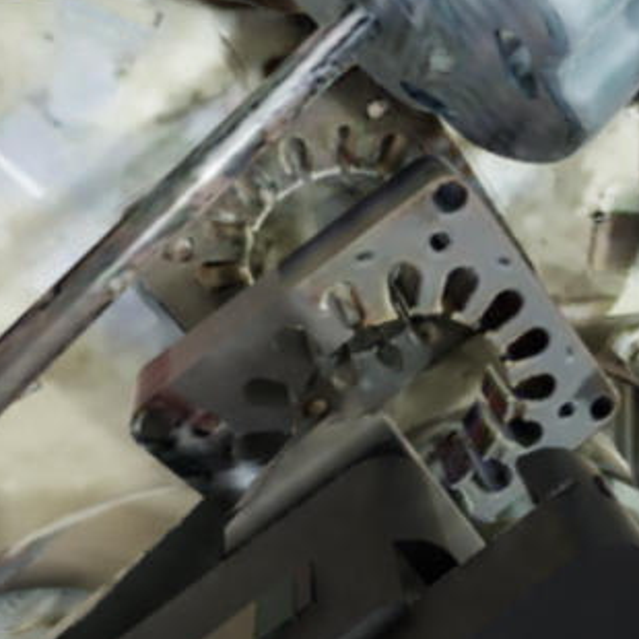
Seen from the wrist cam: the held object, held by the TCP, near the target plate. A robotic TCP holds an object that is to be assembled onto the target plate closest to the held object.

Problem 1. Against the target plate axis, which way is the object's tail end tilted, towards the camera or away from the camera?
away
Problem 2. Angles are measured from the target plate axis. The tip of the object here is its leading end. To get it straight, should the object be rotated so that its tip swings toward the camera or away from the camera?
Away from the camera
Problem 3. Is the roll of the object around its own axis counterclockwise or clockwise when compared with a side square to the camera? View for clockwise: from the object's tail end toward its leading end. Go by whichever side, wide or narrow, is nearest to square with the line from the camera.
counterclockwise
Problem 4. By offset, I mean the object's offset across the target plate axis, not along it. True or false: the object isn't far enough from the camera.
False
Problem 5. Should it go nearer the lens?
Yes
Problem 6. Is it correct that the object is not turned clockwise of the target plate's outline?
Yes
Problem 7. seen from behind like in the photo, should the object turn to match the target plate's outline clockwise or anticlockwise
clockwise
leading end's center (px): [389, 378]
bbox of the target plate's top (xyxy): [96, 38, 547, 468]
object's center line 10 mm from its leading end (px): [402, 408]
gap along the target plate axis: 21.2 mm
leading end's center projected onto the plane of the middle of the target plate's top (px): [370, 332]
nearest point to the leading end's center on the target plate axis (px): [362, 301]
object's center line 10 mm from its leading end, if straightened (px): [400, 404]
